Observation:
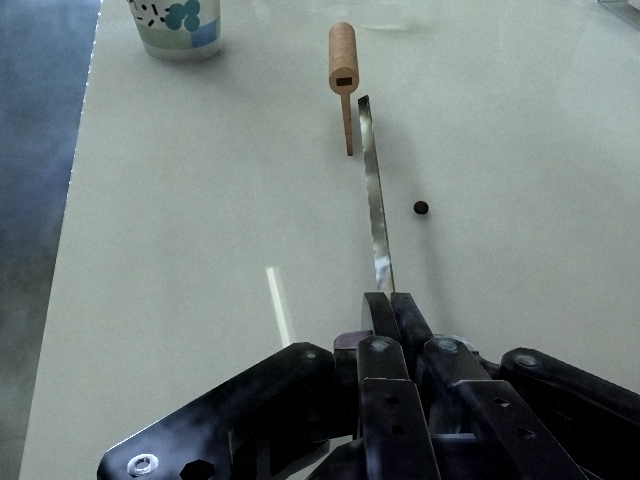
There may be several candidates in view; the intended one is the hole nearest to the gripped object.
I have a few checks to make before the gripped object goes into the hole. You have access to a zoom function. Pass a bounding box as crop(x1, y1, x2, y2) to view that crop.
crop(310, 40, 410, 140)
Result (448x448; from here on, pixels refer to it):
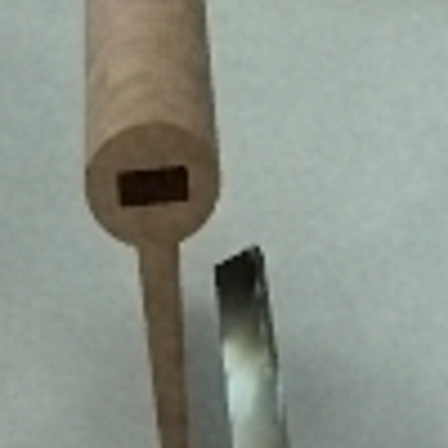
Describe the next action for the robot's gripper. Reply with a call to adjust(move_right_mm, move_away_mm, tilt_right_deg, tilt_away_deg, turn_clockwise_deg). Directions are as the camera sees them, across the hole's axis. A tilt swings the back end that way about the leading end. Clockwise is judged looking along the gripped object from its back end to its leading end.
adjust(-9.7, -7.0, -1, 0, 26)
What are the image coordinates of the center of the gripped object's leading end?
(238, 261)
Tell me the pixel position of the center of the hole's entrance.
(152, 187)
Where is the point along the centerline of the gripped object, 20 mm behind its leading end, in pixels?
(249, 350)
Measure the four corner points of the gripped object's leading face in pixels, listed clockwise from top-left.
(213, 267), (256, 243), (264, 255), (221, 279)
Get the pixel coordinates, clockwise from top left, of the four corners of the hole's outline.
(115, 172), (187, 165), (189, 201), (119, 208)
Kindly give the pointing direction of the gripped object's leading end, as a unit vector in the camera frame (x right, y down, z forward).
[0.00, -0.72, 0.69]
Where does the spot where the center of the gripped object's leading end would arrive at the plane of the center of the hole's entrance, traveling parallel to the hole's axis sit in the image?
(235, 231)
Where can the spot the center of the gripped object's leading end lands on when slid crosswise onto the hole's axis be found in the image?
(154, 216)
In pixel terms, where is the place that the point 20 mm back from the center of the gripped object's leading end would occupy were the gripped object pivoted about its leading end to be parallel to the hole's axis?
(247, 350)
